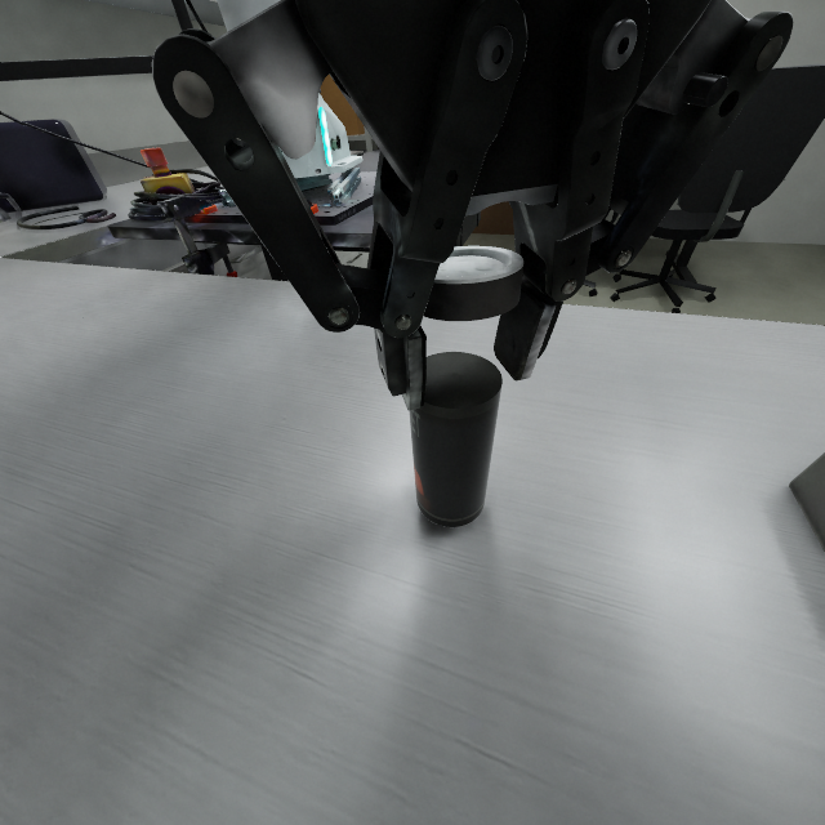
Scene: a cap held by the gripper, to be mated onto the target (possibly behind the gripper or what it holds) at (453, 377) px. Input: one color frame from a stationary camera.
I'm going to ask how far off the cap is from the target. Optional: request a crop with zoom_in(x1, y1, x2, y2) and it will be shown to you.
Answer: zoom_in(350, 250, 570, 470)
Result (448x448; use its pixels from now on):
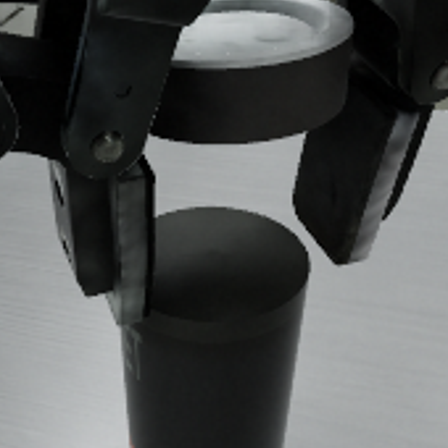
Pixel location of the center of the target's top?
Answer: (211, 258)
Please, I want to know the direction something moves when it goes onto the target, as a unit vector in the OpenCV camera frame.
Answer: [0.05, 0.74, 0.67]
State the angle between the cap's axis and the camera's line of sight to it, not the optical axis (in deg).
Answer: 69°
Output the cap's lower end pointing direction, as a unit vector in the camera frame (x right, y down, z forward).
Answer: [0.08, 0.78, 0.63]
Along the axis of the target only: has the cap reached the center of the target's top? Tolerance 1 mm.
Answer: No
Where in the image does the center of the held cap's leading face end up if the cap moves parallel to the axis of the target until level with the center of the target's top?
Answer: (221, 246)
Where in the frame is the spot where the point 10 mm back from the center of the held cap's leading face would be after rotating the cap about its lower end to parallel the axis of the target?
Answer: (231, 41)
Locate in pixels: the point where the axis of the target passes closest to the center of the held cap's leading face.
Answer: (216, 107)
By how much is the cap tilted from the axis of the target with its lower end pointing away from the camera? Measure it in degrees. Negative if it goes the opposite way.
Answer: -3
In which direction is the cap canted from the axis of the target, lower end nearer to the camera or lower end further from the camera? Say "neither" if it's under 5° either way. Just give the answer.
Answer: neither
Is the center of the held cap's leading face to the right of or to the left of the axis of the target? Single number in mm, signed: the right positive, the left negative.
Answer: +2.2
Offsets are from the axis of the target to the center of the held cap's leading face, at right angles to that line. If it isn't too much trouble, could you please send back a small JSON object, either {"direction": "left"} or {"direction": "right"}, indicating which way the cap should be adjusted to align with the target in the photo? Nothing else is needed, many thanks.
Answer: {"direction": "left"}
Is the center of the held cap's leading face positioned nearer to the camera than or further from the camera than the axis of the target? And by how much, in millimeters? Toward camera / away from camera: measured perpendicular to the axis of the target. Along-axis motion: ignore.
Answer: Further, 4.2 mm
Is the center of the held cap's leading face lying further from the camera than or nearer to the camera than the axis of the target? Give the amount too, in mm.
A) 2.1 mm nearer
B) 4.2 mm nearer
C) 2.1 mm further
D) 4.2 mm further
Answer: D
